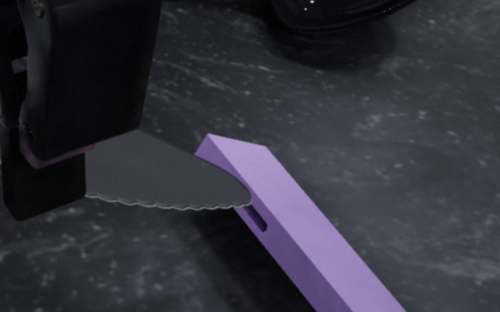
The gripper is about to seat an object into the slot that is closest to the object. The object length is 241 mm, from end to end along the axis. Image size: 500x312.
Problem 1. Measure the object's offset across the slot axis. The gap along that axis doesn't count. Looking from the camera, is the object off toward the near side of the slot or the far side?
Near side
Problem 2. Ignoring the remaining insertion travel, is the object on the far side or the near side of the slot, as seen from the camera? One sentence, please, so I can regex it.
It is on the near side.
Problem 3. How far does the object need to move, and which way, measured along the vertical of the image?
5.8 mm toward the bottom
